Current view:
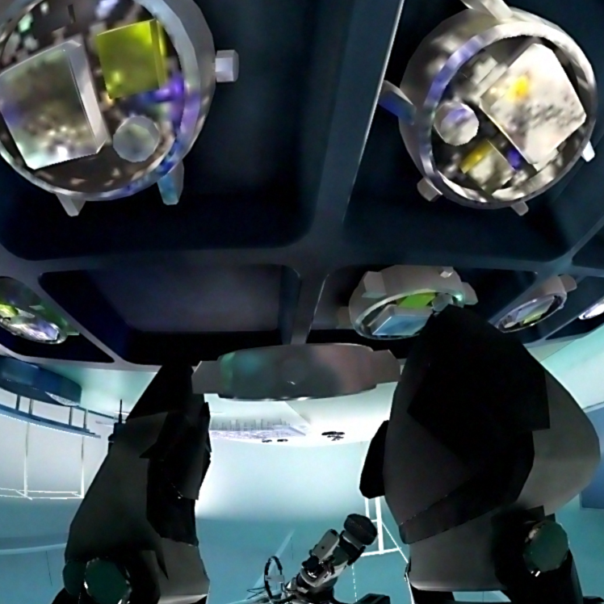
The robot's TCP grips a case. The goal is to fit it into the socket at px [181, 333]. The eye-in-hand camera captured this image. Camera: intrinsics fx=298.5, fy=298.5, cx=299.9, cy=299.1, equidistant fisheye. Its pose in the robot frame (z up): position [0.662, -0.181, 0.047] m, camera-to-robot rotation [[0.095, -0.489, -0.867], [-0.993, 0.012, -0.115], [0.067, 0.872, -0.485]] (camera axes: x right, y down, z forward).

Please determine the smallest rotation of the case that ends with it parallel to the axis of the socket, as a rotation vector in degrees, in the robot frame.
[-1, 13, 0]
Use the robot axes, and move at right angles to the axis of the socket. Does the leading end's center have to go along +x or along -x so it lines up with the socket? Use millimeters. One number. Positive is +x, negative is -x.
-9.9
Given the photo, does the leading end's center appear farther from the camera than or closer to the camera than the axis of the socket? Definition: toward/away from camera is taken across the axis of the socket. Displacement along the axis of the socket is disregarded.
Closer
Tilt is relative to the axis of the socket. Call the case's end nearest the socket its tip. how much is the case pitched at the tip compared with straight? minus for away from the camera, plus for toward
+13°
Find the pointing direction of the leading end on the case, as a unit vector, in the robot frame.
[0.23, 0.02, -0.97]
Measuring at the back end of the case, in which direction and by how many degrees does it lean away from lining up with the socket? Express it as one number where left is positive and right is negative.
-3°
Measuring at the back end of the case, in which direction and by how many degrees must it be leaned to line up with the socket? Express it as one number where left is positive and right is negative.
+3°
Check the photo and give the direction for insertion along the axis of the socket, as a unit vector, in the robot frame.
[0.00, 0.00, -1.00]
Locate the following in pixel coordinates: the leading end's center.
(294, 352)
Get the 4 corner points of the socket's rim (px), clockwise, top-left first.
(29, 274), (303, 264), (285, 365), (129, 363)
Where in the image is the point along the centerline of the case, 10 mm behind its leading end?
(297, 395)
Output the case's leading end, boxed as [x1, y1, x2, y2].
[216, 340, 372, 360]
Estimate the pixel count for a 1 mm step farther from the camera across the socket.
1.5
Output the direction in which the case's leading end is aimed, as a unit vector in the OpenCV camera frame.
[-0.06, -0.96, 0.27]
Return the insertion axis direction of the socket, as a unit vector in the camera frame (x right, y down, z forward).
[-0.07, -0.87, 0.48]
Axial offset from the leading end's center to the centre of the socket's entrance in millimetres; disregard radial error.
9.4 mm
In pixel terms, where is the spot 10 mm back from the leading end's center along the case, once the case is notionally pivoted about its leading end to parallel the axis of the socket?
(297, 394)
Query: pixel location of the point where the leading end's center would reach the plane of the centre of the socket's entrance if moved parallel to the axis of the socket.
(292, 316)
